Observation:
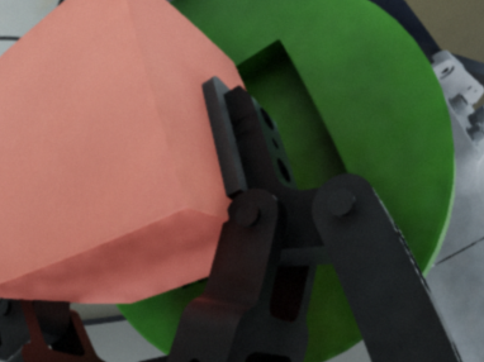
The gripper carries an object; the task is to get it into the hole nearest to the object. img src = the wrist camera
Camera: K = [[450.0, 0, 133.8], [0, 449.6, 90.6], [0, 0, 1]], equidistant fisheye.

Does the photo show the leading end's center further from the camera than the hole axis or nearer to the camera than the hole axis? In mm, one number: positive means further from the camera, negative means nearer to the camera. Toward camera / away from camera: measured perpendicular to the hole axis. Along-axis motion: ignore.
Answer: 7.9

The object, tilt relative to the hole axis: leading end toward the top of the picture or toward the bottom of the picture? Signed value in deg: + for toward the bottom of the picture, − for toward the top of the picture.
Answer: 1

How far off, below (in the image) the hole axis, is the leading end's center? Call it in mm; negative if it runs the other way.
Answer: 13.8

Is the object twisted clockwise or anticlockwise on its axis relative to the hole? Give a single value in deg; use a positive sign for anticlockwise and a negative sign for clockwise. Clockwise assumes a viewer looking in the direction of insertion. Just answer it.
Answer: -1

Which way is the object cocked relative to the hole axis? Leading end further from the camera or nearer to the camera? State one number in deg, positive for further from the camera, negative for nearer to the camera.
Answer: 1

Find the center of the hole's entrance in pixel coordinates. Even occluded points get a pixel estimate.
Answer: (235, 162)

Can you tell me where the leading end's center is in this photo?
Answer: (185, 184)

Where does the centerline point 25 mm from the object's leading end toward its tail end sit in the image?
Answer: (142, 168)

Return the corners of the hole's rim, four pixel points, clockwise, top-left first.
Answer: (141, 127), (280, 36), (363, 208), (182, 289)

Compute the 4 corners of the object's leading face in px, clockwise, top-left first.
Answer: (100, 142), (235, 59), (305, 238), (131, 303)

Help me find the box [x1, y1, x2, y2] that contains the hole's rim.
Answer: [141, 36, 363, 289]

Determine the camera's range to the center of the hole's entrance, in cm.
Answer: 16.9 cm

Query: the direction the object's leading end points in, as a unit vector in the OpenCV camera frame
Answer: [0.62, 0.35, 0.70]

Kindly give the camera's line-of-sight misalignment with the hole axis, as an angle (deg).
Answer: 31°

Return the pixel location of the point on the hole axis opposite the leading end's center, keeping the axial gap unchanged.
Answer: (216, 154)

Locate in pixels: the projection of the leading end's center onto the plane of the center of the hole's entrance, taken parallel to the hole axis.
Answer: (205, 190)
